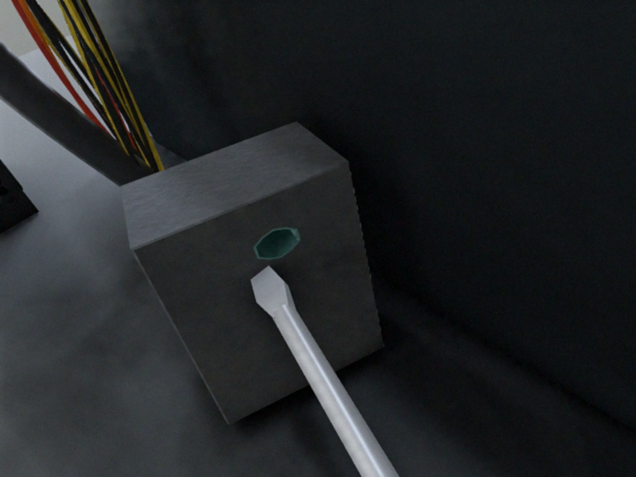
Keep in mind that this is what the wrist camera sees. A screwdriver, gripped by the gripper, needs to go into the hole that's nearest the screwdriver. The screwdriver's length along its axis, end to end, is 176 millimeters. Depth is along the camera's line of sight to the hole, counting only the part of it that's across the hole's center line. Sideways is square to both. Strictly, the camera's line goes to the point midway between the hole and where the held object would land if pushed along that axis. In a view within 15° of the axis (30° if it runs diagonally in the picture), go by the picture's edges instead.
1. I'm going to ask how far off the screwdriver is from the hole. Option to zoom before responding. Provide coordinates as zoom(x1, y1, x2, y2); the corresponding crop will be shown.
zoom(160, 210, 340, 390)
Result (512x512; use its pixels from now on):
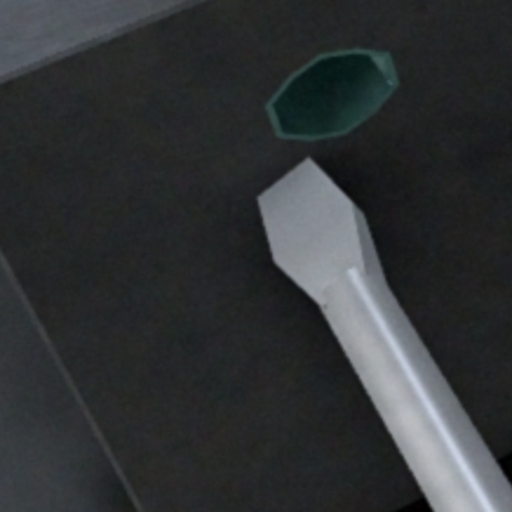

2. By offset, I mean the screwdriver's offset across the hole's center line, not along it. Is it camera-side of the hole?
No.

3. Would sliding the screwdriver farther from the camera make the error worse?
Yes

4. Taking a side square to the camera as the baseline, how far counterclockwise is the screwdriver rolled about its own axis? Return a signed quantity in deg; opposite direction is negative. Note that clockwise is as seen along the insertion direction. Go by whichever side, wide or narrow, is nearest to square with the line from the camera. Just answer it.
11

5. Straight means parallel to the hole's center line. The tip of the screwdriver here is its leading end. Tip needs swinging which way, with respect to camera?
Away from the camera.

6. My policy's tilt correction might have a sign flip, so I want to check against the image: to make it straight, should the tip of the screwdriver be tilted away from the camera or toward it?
The tip should be tilted away from the camera.

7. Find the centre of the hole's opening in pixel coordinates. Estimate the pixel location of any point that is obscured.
[333, 95]

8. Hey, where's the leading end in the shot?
[285, 180]

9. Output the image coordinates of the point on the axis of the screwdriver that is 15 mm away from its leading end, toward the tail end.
[362, 310]

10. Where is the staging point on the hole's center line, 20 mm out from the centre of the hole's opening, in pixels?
[429, 237]

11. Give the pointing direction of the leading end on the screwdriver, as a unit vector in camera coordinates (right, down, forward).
[-0.45, -0.58, 0.68]

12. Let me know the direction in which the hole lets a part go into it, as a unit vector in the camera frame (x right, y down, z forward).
[-0.39, -0.47, 0.79]

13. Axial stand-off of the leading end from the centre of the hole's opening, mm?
0.6 mm

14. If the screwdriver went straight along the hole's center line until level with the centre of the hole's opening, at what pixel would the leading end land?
[283, 176]

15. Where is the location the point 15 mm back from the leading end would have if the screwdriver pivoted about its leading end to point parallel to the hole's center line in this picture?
[347, 291]
